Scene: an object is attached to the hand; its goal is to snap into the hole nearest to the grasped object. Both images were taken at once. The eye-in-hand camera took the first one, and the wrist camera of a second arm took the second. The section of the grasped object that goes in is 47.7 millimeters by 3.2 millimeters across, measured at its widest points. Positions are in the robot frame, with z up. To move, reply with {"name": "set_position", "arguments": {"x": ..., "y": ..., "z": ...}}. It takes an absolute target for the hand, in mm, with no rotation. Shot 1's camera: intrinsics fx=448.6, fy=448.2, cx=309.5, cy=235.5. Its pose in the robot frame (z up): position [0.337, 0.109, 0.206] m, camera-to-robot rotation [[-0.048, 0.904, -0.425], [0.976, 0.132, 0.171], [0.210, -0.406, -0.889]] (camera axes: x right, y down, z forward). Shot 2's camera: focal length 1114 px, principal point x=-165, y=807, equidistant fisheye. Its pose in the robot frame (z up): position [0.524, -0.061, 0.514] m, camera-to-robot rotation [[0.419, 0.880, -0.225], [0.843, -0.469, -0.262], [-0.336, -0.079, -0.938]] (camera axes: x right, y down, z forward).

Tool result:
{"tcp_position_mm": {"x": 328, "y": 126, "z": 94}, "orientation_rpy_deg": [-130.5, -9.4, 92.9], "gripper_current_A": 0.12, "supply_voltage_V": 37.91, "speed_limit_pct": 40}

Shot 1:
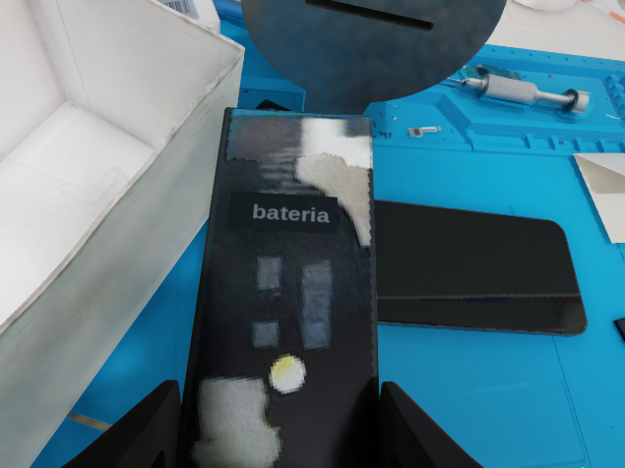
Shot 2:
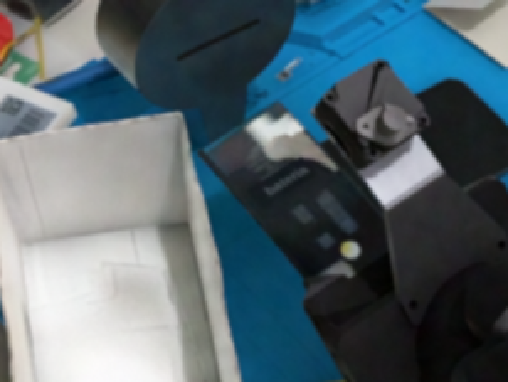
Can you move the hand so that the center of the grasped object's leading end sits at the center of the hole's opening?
{"name": "set_position", "arguments": {"x": 282, "y": 149, "z": 100}}

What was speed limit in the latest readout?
40%
